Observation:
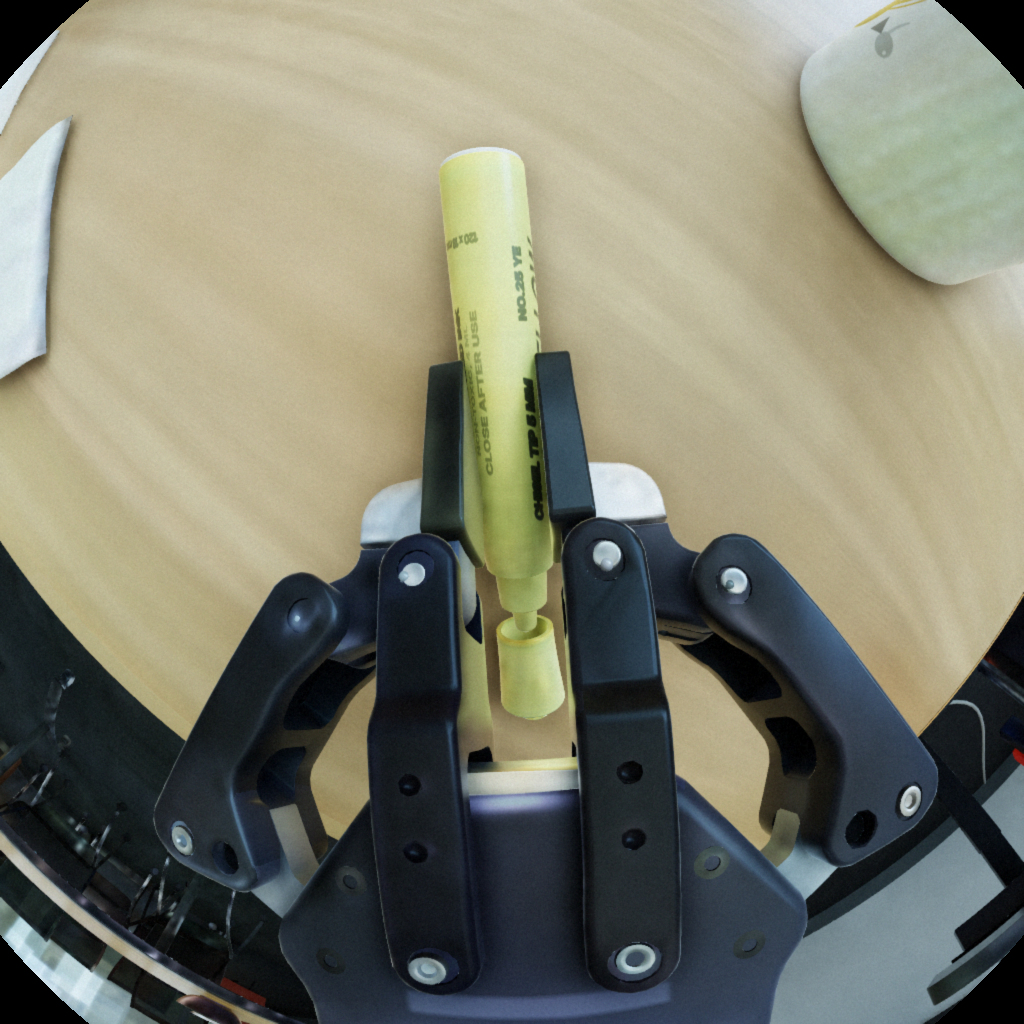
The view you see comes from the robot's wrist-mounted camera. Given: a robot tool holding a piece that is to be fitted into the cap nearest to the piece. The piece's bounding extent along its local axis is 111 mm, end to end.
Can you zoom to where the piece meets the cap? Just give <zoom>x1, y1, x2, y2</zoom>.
<zoom>420, 510, 600, 690</zoom>
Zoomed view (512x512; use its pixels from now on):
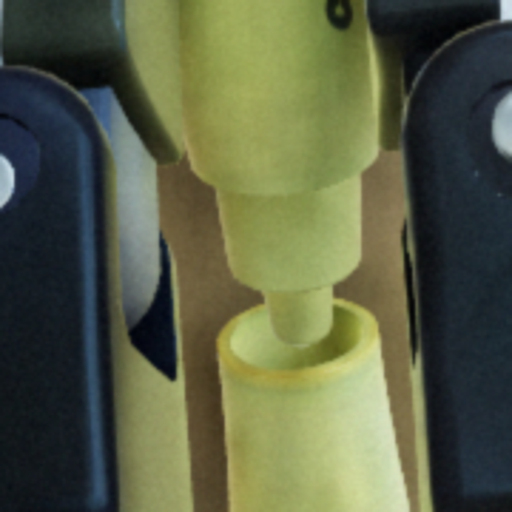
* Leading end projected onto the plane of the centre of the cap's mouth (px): (306, 372)
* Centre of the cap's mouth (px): (297, 334)
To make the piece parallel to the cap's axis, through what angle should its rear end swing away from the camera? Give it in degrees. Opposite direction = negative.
3
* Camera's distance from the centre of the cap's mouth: 12.4 cm
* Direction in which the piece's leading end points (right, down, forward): [0.09, 0.95, 0.31]
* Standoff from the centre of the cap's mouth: 3 mm
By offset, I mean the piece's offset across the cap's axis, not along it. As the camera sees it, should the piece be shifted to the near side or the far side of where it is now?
the far side
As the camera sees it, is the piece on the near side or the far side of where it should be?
the near side
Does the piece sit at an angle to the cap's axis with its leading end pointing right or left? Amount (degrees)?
Left, 1°
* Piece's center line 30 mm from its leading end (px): (273, 29)
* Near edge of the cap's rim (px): (301, 369)
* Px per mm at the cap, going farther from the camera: 5.3
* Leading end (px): (303, 348)
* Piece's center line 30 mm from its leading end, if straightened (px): (264, 25)
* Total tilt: 3°
